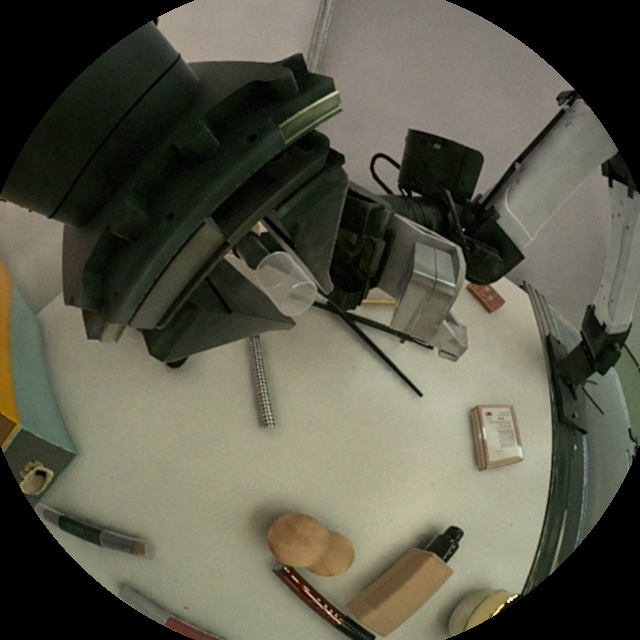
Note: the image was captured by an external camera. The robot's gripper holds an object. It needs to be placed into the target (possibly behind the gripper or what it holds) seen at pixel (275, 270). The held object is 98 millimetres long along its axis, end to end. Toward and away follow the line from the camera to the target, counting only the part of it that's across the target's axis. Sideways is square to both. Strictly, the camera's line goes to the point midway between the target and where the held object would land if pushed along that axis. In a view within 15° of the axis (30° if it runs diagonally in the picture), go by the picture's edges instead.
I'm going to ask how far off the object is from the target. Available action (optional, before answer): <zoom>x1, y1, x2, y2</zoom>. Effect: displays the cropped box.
<zoom>230, 210, 330, 310</zoom>
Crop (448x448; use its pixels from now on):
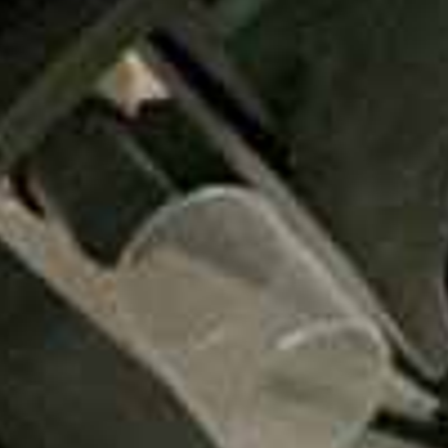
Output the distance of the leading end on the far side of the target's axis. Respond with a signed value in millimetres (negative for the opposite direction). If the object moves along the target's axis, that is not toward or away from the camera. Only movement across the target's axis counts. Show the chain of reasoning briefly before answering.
Leading end at (128, 225), target at (201, 270)
Gap along the axis ≈ 25.5 mm
Pushed straight in, it lands at (206, 325)
Its miss has a component of 45.9 px away from the camera
Scale that way ≈ 5.81 px/mm
Offset = 45.9 / 5.81 = 7.9 mm
Answer: 7.9
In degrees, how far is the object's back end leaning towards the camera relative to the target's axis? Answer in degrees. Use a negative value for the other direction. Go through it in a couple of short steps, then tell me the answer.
Leading end at (128, 225)
20 mm back along its center line: (77, 162)
If it were straight, that would be at (79, 162)
The difference has a component of 1.9 px towards the camera
At about 5.2 px/mm, that's 1.9 / 5.2 = 0.4 mm
Its back end leans asin(0.4 / 20) = 1° that way, so its leading end points away from the camera
Answer: 1
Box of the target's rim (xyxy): [120, 190, 279, 344]
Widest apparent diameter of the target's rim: 181 px
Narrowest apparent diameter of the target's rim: 130 px
